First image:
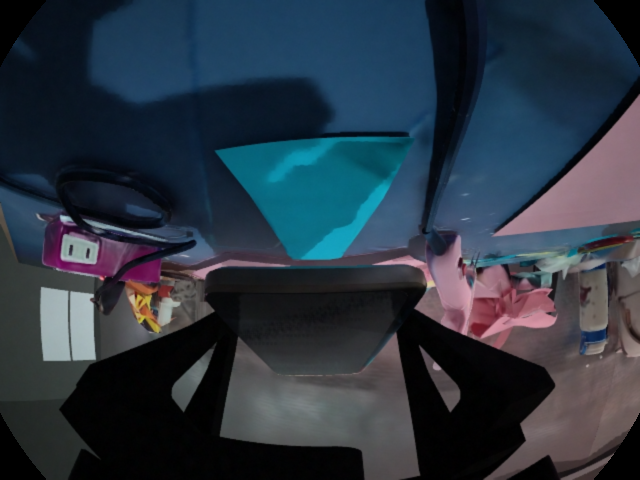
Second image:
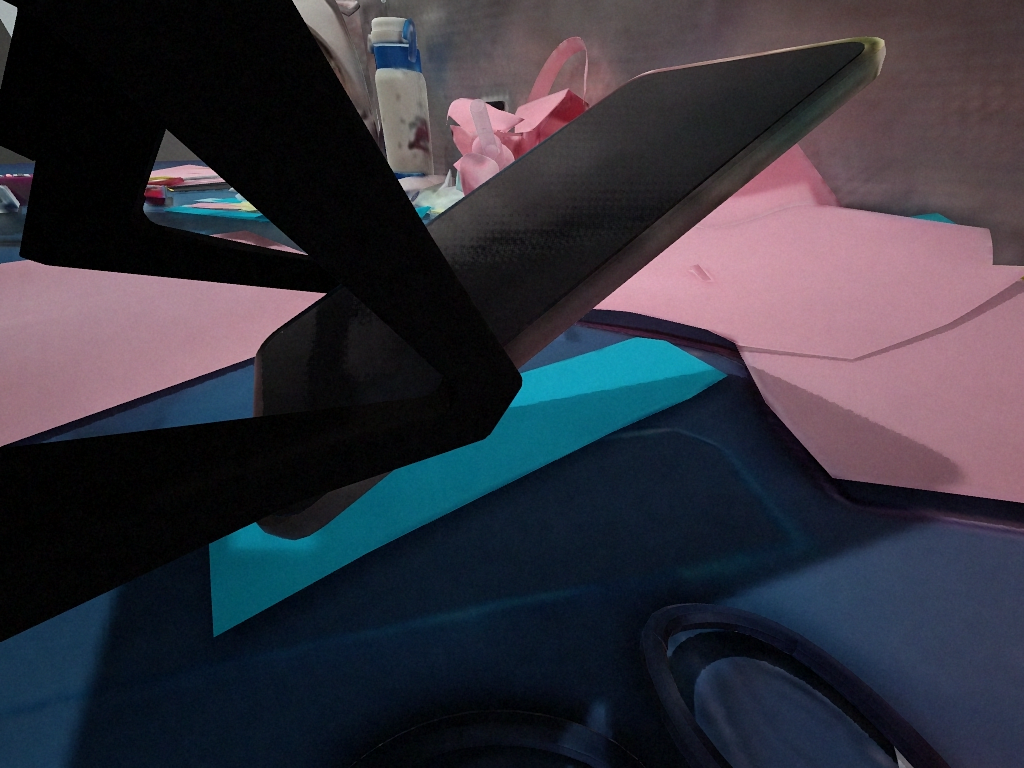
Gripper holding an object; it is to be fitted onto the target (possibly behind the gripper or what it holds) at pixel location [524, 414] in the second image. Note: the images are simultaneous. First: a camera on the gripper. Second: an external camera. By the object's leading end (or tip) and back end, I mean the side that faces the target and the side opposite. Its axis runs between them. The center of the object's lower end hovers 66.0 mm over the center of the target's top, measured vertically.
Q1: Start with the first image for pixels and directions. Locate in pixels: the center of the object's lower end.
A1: [317, 341]
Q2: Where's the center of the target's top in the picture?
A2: [316, 235]
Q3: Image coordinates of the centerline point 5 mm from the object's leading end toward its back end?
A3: [317, 349]
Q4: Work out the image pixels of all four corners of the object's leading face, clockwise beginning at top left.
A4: [202, 263], [428, 258], [360, 364], [277, 366]
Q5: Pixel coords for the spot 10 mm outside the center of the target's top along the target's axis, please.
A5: [316, 251]
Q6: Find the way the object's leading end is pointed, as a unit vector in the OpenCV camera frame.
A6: [-0.02, -0.77, 0.64]
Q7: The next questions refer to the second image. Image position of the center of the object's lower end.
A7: [534, 240]
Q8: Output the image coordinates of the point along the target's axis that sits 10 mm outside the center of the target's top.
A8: [525, 394]
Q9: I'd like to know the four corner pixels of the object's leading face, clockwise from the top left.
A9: [274, 362], [641, 98], [891, 71], [291, 560]
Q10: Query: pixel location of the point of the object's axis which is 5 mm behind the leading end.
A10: [528, 224]
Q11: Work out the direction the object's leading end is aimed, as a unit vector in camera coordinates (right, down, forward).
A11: [0.37, 0.60, 0.71]
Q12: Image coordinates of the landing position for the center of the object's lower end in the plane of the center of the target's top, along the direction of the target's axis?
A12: [523, 414]
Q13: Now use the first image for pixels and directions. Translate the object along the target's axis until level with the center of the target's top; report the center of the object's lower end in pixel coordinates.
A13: [316, 235]
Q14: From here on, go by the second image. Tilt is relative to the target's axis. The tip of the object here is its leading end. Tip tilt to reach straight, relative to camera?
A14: 16° toward the camera.
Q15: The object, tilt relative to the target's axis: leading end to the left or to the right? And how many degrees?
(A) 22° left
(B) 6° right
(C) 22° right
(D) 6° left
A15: C
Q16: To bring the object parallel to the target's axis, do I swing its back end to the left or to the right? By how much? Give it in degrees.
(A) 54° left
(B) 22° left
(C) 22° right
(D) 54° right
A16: C
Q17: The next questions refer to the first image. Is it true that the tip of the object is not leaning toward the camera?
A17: Yes
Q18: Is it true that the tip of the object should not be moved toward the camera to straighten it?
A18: No
